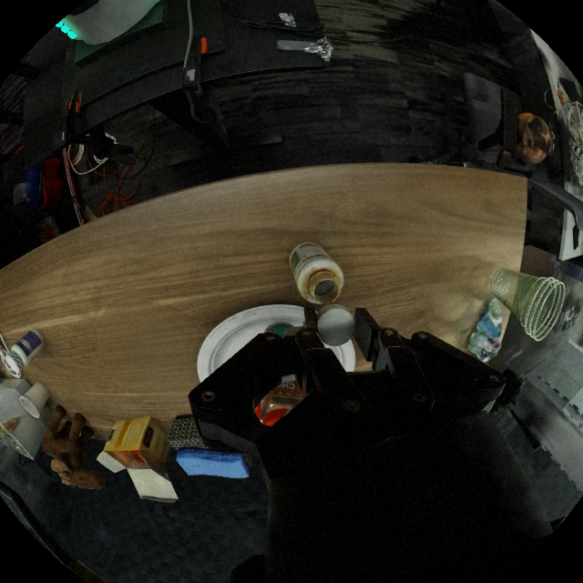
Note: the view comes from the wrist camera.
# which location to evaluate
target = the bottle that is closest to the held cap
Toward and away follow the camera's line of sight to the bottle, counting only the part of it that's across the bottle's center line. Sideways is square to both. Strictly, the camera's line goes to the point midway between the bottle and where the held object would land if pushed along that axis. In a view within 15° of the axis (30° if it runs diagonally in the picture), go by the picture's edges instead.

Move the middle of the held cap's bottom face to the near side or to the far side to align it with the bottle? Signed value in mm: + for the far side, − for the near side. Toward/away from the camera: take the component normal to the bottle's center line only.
-8.1

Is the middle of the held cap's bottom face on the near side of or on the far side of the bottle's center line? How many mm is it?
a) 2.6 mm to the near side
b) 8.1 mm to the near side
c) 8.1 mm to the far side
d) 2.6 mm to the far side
c

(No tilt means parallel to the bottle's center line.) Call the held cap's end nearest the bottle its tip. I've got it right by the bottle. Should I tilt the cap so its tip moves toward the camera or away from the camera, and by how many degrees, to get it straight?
Tip toward the camera, 15°

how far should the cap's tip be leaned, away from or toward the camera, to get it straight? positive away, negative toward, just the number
-15°

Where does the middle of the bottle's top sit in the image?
[326, 291]

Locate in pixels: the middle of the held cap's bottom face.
[333, 323]

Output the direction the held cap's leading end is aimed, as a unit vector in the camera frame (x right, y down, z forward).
[-0.03, -0.15, 0.99]

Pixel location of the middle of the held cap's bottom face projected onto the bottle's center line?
[337, 310]

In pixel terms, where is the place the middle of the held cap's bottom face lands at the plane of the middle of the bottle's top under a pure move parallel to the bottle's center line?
[323, 303]

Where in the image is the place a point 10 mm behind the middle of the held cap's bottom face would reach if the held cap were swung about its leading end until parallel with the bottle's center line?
[336, 330]
